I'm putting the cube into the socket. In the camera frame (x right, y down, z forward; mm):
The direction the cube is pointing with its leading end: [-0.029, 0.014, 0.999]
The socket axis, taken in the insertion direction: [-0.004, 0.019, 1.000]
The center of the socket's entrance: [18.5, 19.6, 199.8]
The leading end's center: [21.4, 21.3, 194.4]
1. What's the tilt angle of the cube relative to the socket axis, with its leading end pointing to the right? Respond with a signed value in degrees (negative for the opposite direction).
-1.4
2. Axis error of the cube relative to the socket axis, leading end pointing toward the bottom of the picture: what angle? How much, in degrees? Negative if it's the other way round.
-0.3
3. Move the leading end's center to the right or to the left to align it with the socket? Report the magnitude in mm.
2.9 mm left
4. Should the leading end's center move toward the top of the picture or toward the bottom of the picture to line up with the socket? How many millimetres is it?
1.9 mm up
